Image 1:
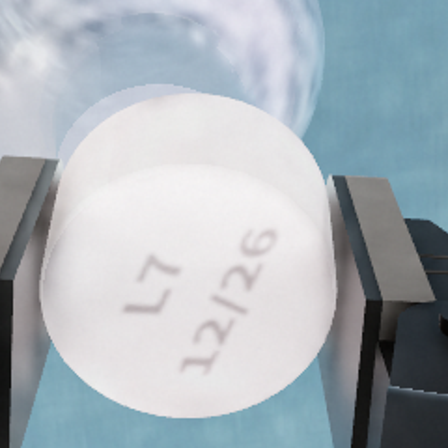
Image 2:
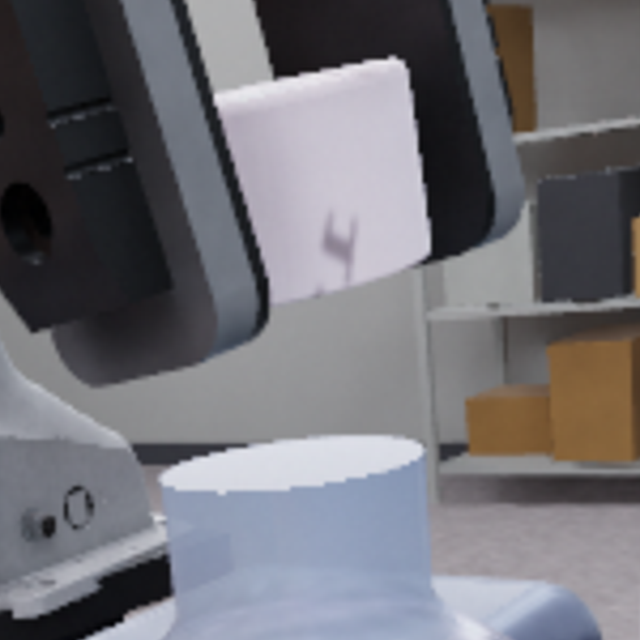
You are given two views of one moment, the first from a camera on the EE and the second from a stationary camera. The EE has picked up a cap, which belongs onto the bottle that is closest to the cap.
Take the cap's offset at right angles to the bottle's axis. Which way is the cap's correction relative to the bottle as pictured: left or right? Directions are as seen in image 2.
Right
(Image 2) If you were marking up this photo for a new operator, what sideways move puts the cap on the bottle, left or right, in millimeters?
Right, 1 mm
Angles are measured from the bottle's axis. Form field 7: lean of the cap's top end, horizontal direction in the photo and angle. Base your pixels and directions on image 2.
Left, 4°
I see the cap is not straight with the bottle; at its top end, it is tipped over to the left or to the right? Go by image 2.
It is tipped to the left.
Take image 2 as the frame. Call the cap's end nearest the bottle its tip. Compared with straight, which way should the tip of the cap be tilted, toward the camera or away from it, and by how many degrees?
Toward the camera, 5°
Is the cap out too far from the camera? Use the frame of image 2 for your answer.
Yes
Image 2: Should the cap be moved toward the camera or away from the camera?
toward the camera
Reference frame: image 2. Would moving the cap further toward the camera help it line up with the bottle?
Yes
